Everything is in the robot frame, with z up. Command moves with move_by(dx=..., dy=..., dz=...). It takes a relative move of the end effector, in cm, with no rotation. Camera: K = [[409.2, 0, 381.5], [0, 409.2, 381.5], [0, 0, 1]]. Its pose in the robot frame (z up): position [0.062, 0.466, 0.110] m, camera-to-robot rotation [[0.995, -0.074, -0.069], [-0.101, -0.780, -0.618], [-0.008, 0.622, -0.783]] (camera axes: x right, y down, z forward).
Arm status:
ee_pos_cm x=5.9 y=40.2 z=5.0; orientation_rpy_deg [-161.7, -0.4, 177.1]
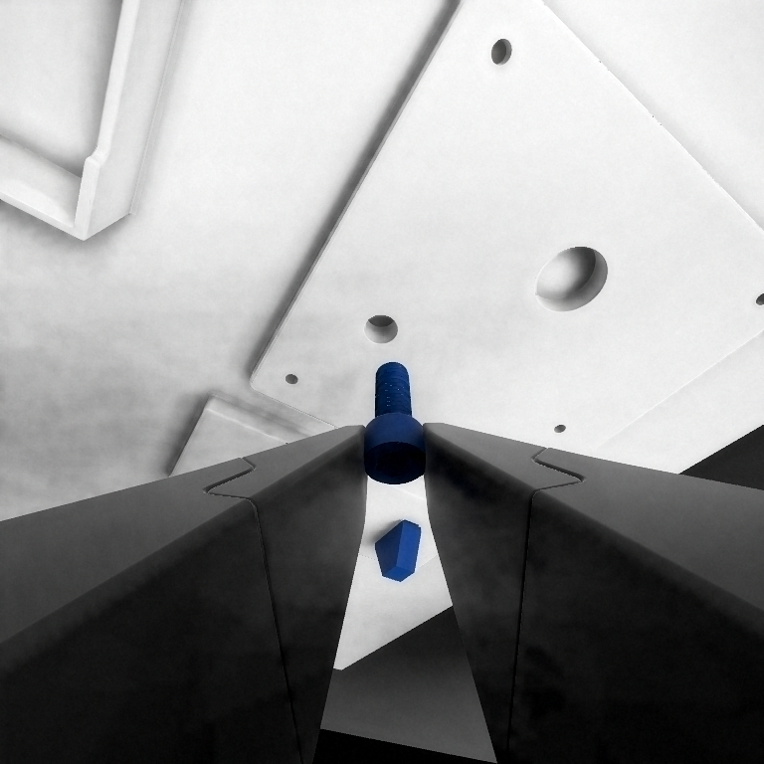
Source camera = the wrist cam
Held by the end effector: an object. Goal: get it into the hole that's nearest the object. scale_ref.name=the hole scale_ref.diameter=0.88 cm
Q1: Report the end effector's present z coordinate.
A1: 5.0 cm
